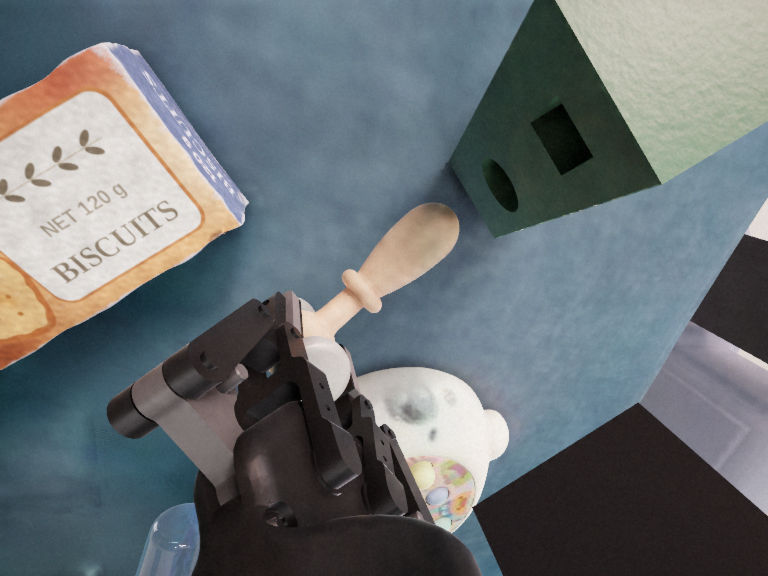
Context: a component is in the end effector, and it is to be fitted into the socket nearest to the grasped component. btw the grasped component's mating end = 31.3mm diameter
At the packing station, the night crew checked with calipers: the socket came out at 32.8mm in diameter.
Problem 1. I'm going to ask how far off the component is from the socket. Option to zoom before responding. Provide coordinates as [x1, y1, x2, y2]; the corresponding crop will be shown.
[270, 80, 560, 370]
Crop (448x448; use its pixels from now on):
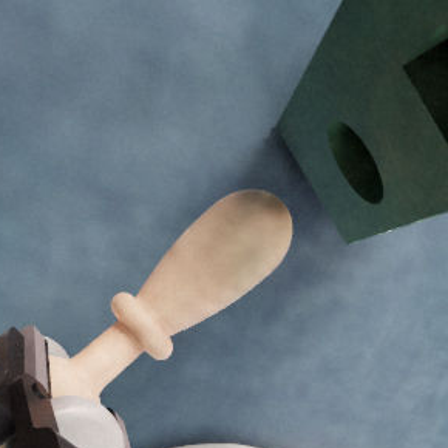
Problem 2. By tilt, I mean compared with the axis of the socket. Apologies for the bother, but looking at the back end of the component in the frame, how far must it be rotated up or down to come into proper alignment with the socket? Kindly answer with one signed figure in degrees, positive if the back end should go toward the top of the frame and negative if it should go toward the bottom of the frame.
+9°
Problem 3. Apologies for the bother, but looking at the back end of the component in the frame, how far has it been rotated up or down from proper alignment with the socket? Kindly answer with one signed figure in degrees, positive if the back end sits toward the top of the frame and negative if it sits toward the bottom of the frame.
-9°
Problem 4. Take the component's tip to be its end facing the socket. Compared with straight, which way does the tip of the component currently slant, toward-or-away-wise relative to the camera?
Away from the camera
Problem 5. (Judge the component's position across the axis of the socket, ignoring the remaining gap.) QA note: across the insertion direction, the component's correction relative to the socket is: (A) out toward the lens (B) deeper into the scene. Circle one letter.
A
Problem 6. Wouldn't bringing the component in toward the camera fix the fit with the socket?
Yes
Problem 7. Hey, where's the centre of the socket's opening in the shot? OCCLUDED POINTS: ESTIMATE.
[354, 163]
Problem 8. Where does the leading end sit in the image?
[281, 204]
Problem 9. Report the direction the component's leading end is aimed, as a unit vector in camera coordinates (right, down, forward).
[0.75, -0.65, 0.13]
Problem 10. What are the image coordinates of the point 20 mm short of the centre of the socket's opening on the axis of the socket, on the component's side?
[305, 193]
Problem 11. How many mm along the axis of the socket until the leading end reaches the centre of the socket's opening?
28.1 mm
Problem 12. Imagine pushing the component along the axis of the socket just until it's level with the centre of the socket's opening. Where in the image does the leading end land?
[349, 163]
